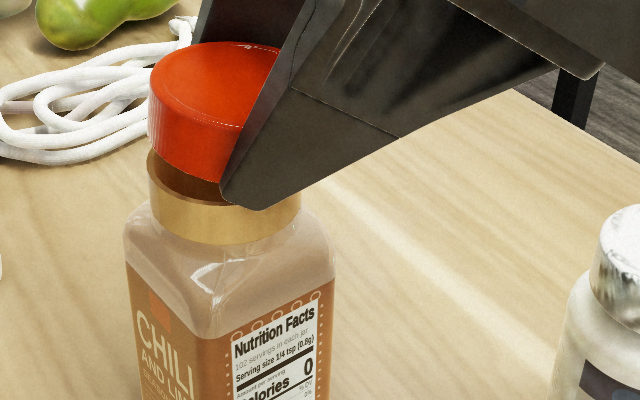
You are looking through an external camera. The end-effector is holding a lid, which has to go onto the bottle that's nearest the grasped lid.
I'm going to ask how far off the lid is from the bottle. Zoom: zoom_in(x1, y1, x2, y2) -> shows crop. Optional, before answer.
zoom_in(80, 0, 370, 290)
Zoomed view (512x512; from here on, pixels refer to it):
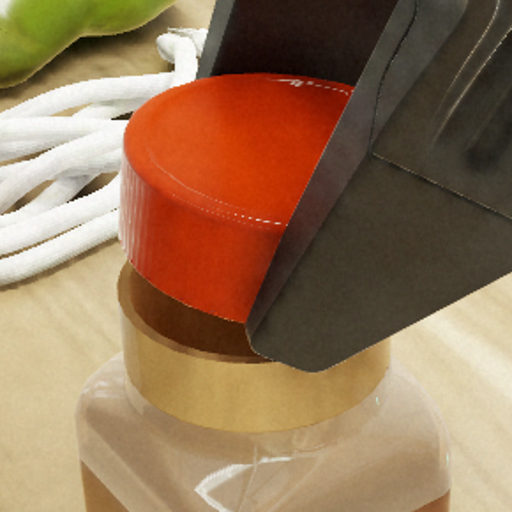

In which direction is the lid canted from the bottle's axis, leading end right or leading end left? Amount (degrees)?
left, 7°

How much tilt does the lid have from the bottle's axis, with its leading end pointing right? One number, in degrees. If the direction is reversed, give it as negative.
-7

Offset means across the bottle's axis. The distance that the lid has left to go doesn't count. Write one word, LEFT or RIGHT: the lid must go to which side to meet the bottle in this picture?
LEFT

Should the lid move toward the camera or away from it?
toward

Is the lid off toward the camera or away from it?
away

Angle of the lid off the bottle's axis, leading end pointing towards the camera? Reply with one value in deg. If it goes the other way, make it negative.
1
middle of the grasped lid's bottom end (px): [284, 240]
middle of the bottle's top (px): [253, 281]
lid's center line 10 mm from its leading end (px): [291, 174]
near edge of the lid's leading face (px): [289, 331]
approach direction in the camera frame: [-0.02, 0.81, 0.58]
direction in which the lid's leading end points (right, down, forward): [-0.14, 0.82, 0.55]
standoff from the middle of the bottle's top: 3.6 mm
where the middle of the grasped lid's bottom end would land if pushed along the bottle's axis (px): [285, 263]
